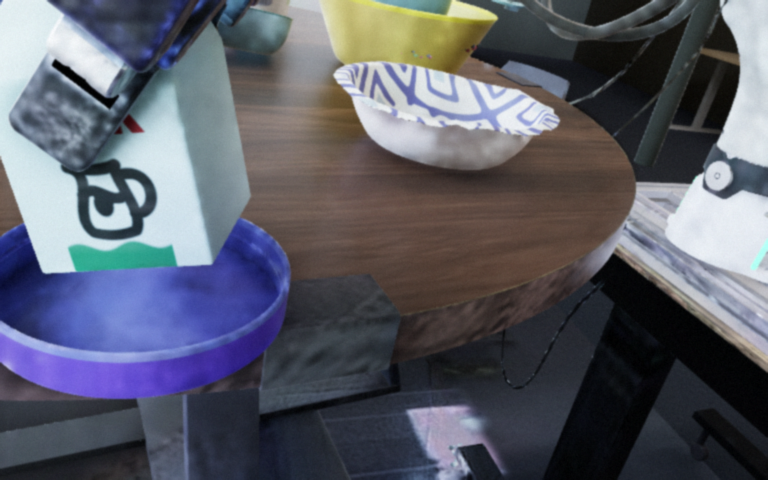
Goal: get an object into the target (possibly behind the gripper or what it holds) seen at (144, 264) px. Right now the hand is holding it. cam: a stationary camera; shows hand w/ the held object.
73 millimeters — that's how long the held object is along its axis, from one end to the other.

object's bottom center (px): (158, 232)
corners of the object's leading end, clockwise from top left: (41, 275), (115, 205), (252, 197), (213, 265)
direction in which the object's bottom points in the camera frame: [0.08, 0.89, 0.44]
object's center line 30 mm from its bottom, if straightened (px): (159, 144)
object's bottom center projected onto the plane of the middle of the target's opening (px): (157, 256)
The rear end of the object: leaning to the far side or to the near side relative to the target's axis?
far side
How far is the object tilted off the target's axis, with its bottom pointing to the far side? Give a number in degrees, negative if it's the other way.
-6
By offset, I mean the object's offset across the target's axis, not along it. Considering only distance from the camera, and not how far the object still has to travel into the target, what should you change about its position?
Move it closer to the camera
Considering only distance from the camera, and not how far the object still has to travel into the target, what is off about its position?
It is too far from the camera
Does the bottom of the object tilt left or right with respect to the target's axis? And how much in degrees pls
right, 14 deg
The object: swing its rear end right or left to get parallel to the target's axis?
right
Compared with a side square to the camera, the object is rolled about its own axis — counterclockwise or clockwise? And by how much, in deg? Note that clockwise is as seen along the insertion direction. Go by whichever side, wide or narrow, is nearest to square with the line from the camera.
clockwise, 25 deg
